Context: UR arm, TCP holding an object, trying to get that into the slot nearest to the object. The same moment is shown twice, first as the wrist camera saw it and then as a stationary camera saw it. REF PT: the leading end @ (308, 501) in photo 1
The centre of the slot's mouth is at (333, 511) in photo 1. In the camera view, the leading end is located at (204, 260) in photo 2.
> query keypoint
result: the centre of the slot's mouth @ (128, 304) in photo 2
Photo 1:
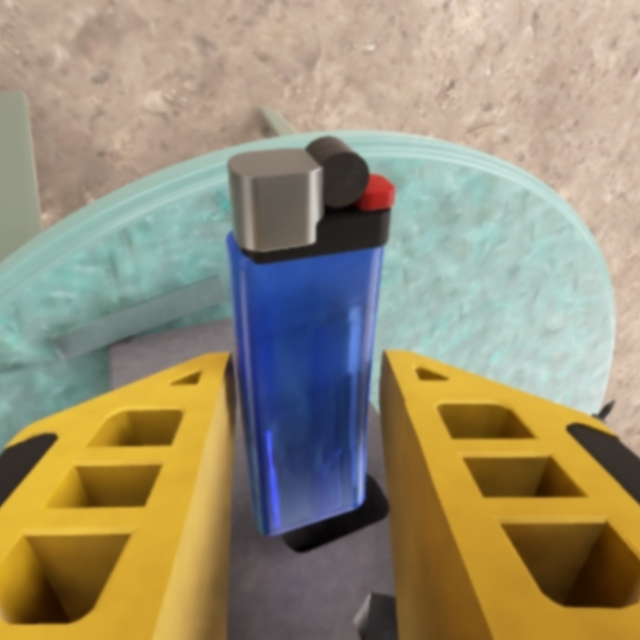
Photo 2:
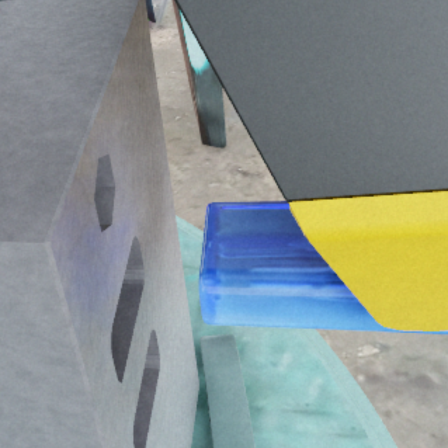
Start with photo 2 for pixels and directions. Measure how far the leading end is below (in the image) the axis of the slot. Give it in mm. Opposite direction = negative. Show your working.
Leading end at (204, 260), slot at (128, 304)
Gap along the axis ≈ 12.6 mm
Pushed straight in, it lands at (133, 258)
Its miss has a component of 46.2 px up in the image
Scale that way ≈ 5.51 px/mm
Offset = 46.2 / 5.51 = 8.4 mm
So: -8.4
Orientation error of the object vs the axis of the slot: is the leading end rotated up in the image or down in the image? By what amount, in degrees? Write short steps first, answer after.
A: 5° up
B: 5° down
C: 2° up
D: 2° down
Leading end at (204, 260)
10 mm back along its center line: (264, 260)
If it were straight, that would be at (264, 262)
The difference has a component of 1.7 px up in the image
At about 5.8 px/mm, that's 1.7 / 5.8 = 0.3 mm
Its rear end leans asin(0.3 / 10) = 2° that way, so its leading end points down in the image
So: D
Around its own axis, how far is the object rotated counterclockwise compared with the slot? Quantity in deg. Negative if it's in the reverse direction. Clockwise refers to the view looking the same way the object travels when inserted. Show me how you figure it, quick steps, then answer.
Across its leading end, its midline runs from (201, 235) to (207, 284)
Matched to the slot, that would run from (200, 237) to (207, 282)
So it's rolled about 5° clockwise
So: -5
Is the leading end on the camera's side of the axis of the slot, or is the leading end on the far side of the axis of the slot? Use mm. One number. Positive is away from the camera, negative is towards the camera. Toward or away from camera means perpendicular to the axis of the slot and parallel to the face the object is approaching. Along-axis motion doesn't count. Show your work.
Photo 2: leading end at (204, 260), slot at (128, 304)
Photo 1: leading end at (308, 501), slot at (333, 511)
Let g be the gap along the axis, d the offset away from photo 2's camera, and s the offset downward in photo 2
s ≈ -8.4 mm
In photo 2 it looks 13.0 mm out along the axis: 0.98 g + 0.22 d + 0.01 s = 13.0
In photo 1 it looks -5.6 mm across the axis (right is positive): -0.95 d + 0.31 s = -5.6
Solving: g = 12.6 mm, d = 3.2 mm
So: 3.2
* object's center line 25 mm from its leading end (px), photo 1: (309, 421)
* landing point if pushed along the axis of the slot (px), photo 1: (307, 536)
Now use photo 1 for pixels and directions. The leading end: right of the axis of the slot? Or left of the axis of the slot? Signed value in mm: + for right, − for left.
-5.9
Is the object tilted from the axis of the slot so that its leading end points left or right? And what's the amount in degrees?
0°
